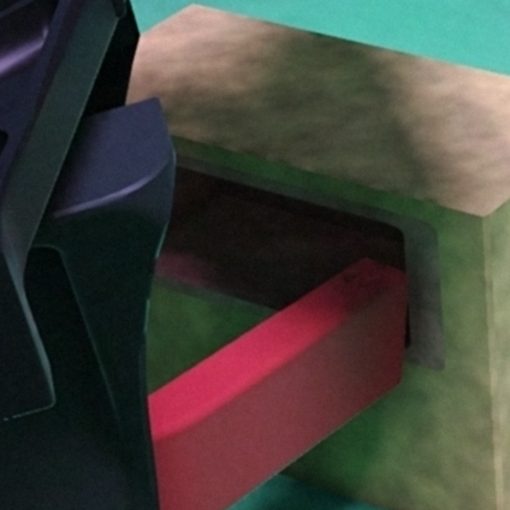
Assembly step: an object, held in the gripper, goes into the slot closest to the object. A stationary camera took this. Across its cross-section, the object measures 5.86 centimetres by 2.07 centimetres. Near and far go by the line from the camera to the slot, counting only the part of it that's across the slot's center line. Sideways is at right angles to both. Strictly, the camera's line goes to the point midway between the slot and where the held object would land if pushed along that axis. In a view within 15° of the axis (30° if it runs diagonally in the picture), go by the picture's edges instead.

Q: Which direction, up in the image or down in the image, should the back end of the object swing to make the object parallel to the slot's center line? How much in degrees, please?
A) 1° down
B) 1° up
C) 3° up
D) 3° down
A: D
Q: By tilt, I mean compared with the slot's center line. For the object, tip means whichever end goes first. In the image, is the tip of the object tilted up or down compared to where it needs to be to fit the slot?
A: down
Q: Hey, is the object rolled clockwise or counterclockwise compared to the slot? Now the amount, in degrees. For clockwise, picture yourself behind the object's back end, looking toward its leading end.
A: clockwise, 5°
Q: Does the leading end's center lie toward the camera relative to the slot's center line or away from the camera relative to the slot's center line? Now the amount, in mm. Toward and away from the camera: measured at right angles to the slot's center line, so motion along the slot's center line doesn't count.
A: toward, 0.6 mm
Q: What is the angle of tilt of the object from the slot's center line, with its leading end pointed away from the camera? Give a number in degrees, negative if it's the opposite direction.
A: 3
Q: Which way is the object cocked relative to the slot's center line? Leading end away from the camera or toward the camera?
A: away
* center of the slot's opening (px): (252, 245)
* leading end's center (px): (254, 270)
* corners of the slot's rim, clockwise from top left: (102, 145), (403, 227), (411, 351), (116, 262)
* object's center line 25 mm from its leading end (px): (156, 331)
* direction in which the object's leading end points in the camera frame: [0.56, -0.34, 0.76]
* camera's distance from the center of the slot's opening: 40.9 cm
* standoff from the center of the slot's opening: 3.5 mm
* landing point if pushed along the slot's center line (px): (267, 261)
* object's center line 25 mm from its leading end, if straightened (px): (156, 342)
